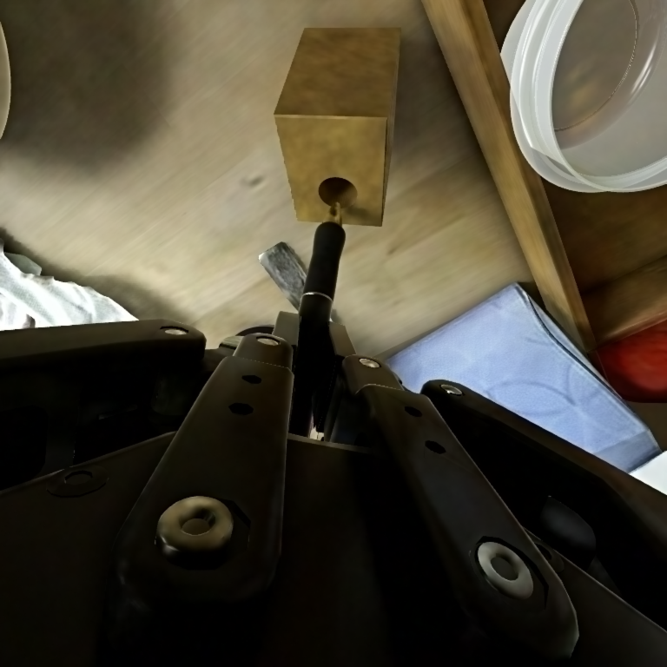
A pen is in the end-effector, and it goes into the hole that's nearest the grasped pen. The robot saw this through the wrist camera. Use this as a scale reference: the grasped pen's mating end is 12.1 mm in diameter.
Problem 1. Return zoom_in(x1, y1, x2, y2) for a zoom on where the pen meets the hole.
zoom_in(260, 160, 400, 300)
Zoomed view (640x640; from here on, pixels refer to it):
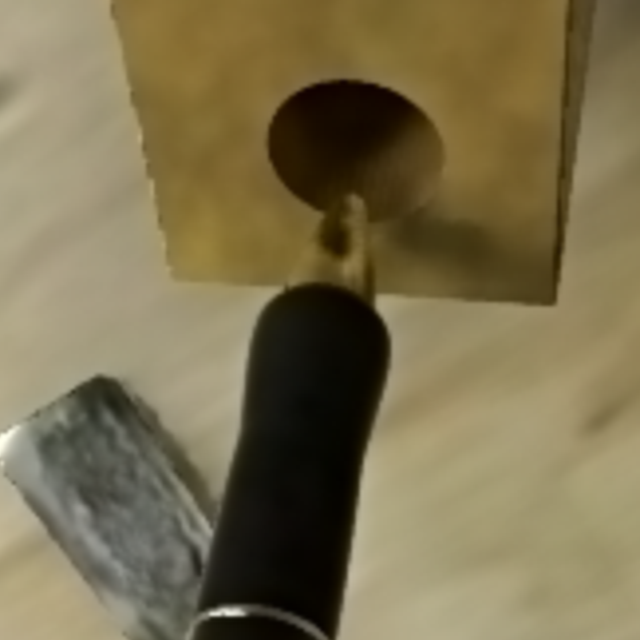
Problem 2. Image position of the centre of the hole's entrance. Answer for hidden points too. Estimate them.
(356, 154)
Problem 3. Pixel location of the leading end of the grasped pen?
(350, 203)
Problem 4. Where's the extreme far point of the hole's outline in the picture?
(342, 219)
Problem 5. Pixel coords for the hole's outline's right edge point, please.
(443, 174)
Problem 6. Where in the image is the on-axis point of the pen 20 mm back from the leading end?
(314, 379)
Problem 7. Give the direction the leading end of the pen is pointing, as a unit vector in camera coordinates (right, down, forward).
[0.15, -0.89, 0.43]
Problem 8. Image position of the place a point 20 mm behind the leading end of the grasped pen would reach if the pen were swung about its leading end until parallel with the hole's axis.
(313, 379)
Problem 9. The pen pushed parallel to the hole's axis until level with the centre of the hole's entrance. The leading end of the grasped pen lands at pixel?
(351, 196)
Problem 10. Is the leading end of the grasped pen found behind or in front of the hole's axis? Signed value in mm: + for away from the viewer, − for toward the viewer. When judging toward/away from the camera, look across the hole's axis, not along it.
4.9
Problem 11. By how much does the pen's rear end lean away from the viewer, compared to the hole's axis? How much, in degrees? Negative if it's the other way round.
0.1
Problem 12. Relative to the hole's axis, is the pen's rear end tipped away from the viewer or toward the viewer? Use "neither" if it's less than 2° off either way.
neither
